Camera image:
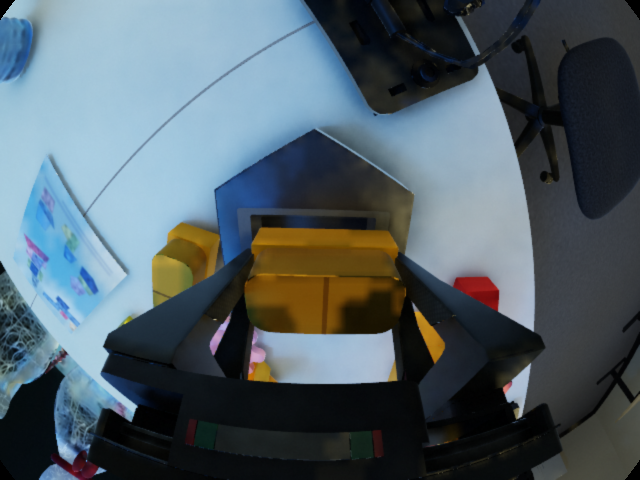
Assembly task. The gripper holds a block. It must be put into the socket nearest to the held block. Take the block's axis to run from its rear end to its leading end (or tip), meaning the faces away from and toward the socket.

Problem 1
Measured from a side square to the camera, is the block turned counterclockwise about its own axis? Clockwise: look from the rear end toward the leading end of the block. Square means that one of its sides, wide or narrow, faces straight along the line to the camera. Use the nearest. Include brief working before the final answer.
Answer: Across its leading end, its midline runs from x=261, y=255 to x=385, y=258
Square to the camera, that would run from x=261, y=258 to x=385, y=255
So it's rolled about 3° clockwise
Answer: No
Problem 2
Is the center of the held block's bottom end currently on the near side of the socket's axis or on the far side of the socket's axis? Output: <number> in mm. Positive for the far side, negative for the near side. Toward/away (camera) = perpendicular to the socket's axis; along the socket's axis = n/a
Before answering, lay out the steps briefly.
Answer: Leading end at x=323, y=257, socket at x=312, y=244
Gap along the axis ≈ 7.8 mm
Pushed straight in, it lands at x=323, y=250
Its miss has a component of 4.9 px to the far side
Scale that way ≈ 1.72 px/mm
Offset = 4.9 / 1.72 = 2.8 mm
Answer: 2.8
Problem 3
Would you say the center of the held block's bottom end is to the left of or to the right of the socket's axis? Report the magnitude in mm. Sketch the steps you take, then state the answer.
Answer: Leading end at x=323, y=257, socket at x=312, y=244
Gap along the axis ≈ 7.8 mm
Pushed straight in, it lands at x=323, y=250
Its miss has a component of 11.7 px right
Scale that way ≈ 1.93 px/mm
Offset = 11.7 / 1.93 = 6.1 mm
Answer: Right, 6.1 mm
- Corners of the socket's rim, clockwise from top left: x=250, y=214, x=376, y=217, x=369, y=272, x=255, y=268
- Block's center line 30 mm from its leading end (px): x=324, y=293
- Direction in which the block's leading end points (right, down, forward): [0.00, -0.42, 0.91]
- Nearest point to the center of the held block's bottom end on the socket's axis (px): x=311, y=251
